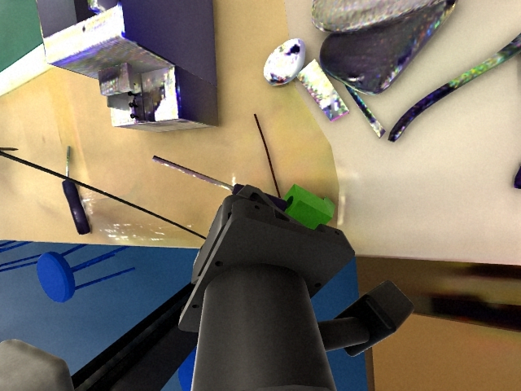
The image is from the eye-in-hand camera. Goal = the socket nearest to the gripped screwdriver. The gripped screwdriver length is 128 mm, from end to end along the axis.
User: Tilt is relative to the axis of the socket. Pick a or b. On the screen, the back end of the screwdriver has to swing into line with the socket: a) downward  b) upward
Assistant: b
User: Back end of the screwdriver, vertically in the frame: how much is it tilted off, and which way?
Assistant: 7°, down
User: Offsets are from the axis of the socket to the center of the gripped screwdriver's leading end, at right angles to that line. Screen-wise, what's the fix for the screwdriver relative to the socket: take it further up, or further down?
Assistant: Take it further up on the screen.
